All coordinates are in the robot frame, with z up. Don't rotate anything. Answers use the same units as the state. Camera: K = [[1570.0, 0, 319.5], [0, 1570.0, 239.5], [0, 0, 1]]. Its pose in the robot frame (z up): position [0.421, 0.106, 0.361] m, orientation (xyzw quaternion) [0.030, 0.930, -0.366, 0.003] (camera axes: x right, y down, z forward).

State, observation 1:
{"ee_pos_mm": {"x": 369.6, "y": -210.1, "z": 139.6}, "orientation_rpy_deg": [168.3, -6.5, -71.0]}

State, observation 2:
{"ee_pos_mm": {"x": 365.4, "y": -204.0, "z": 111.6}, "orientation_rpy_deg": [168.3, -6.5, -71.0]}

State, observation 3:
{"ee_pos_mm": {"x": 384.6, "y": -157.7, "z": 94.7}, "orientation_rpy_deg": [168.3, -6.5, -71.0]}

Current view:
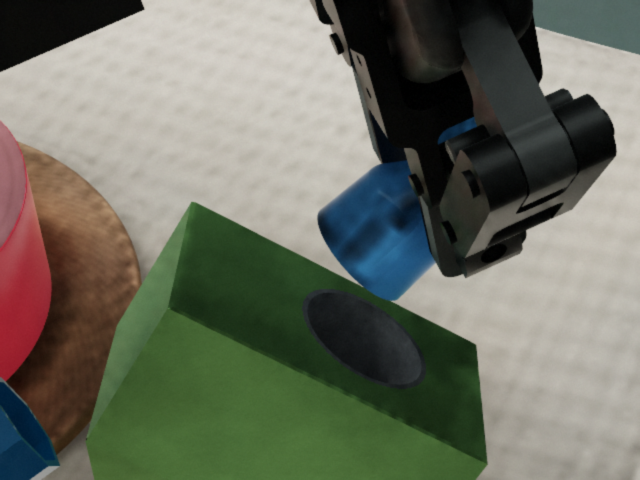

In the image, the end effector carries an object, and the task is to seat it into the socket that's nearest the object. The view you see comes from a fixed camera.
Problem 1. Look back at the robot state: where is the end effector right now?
{"x": 384.6, "y": -157.7, "z": 94.7}
